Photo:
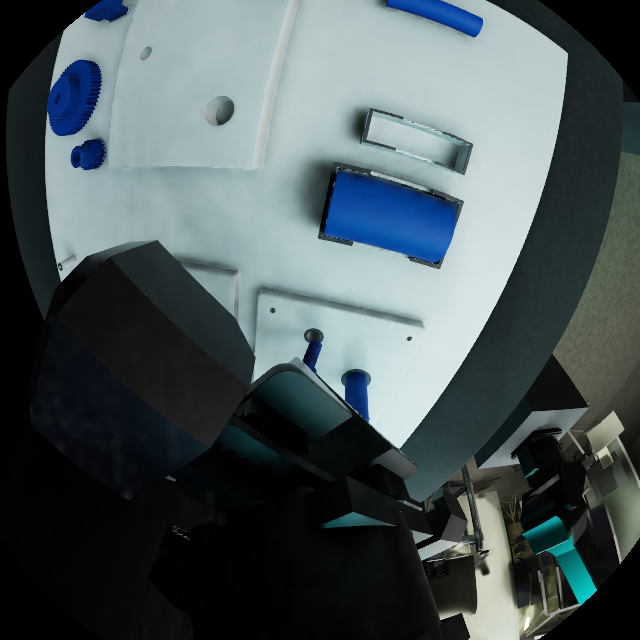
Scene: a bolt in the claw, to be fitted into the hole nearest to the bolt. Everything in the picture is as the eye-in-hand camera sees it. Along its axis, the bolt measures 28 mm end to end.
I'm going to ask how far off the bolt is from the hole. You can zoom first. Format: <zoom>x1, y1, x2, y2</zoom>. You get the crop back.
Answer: <zoom>250, 310, 350, 410</zoom>
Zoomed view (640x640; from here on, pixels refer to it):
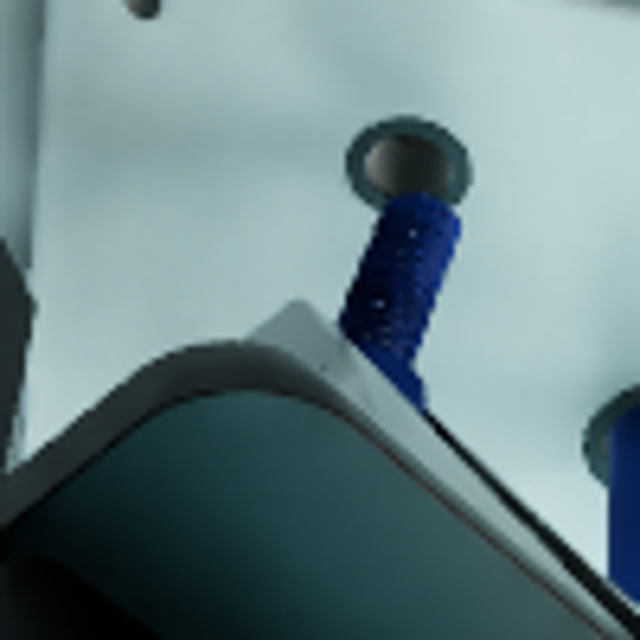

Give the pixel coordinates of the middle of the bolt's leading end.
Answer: (421, 220)

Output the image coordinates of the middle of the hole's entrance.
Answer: (408, 170)

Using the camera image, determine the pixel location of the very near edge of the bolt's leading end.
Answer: (425, 192)

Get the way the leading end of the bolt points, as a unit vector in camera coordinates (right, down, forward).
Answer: [0.26, -0.65, 0.72]

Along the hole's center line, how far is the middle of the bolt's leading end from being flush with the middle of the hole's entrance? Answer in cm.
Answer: 0.92 cm

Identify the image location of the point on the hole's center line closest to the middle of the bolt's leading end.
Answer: (399, 225)

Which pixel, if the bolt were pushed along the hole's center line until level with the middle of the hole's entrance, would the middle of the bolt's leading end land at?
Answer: (430, 165)

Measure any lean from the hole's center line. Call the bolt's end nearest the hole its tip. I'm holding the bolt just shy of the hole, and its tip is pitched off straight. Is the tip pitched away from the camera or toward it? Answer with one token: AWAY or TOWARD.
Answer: TOWARD

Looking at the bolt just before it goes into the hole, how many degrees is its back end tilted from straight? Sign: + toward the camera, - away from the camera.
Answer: -10°

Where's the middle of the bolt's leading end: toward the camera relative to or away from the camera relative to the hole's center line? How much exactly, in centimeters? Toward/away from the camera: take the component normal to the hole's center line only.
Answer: 0.11 cm toward
